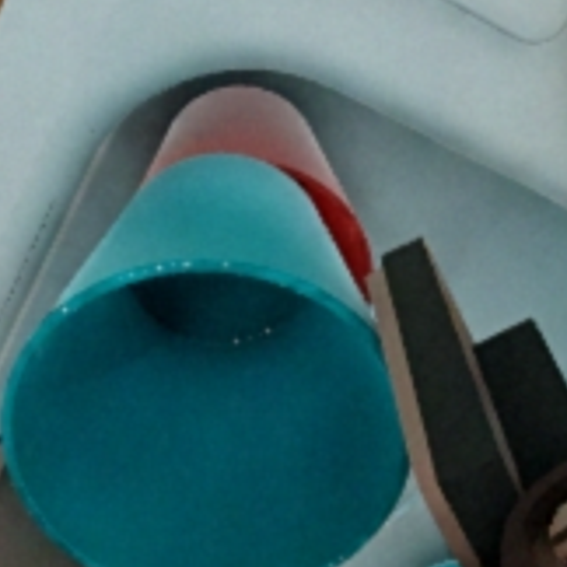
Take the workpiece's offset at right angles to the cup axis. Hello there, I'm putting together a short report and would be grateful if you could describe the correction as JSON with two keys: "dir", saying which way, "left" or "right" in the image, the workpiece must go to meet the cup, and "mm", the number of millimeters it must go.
{"dir": "right", "mm": 3}

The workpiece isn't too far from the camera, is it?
No, it isn't.

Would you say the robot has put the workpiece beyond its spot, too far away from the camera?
No

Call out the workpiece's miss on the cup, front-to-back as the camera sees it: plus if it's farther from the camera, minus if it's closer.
-7 mm

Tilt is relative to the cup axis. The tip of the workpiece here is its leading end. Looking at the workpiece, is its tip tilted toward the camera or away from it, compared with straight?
away
